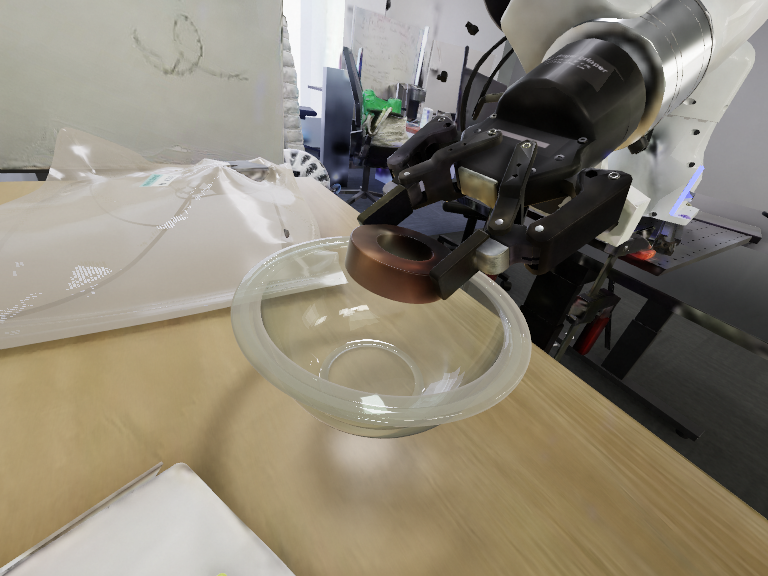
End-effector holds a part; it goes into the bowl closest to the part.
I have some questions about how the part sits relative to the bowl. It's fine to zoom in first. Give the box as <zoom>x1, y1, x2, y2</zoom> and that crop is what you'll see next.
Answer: <zoom>170, 126, 620, 576</zoom>
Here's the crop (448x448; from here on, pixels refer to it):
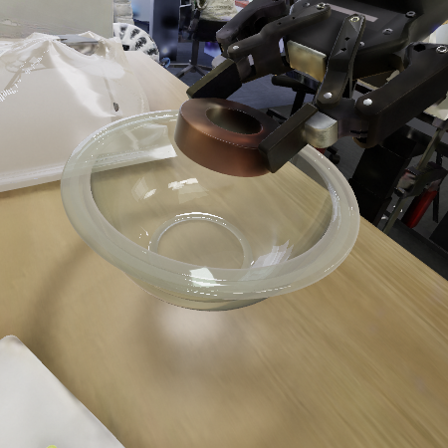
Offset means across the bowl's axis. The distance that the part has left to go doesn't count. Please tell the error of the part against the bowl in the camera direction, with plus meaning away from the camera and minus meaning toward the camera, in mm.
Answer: +5 mm
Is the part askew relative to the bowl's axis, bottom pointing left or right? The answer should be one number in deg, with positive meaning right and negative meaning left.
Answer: -6
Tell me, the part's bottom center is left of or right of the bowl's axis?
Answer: right
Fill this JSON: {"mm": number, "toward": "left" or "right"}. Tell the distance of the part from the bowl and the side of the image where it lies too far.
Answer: {"mm": 4, "toward": "right"}
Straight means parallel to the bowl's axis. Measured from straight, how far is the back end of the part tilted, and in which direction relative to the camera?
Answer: 3°, away from the camera
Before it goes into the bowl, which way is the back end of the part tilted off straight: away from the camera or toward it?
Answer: The back end is tilted 3° away from the camera.
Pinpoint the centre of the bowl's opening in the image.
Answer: x=215, y=167
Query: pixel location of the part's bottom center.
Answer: x=225, y=146
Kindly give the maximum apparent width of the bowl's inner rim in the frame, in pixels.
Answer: 268
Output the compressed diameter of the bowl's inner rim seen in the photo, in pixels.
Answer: 154
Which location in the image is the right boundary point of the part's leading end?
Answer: x=276, y=160
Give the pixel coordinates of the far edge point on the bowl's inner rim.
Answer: x=225, y=116
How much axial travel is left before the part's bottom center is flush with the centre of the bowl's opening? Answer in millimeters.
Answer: 13 mm
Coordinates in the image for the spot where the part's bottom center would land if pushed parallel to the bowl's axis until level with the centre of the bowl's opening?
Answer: x=222, y=164
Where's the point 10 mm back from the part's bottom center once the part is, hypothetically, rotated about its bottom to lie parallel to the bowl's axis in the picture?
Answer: x=228, y=132
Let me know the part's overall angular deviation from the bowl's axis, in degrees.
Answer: 6
